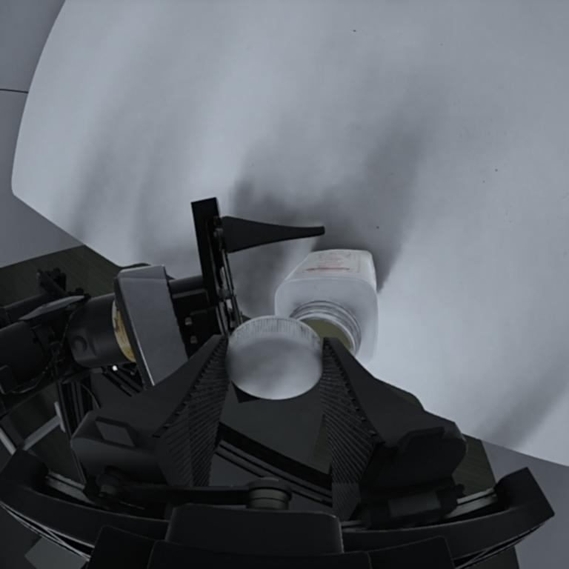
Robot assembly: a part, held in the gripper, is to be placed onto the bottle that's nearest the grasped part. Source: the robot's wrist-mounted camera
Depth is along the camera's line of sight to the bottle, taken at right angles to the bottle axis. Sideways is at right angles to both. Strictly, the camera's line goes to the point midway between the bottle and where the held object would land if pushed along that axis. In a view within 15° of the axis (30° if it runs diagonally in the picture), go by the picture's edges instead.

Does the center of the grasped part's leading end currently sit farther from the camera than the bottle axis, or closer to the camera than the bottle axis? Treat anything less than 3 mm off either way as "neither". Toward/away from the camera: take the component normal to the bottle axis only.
neither
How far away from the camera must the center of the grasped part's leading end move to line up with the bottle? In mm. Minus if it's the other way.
+0.5
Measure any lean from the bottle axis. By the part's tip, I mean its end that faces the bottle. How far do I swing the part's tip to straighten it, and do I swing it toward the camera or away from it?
9°, away from the camera
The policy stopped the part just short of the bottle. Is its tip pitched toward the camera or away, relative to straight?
Its tip is pitched toward the camera.
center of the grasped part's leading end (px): (274, 352)
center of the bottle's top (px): (317, 351)
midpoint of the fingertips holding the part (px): (274, 354)
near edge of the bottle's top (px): (332, 320)
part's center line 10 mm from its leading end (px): (274, 369)
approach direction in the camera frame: [0.27, -0.27, 0.92]
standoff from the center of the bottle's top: 16.3 mm
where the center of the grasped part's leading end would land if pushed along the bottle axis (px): (285, 335)
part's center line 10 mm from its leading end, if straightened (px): (267, 364)
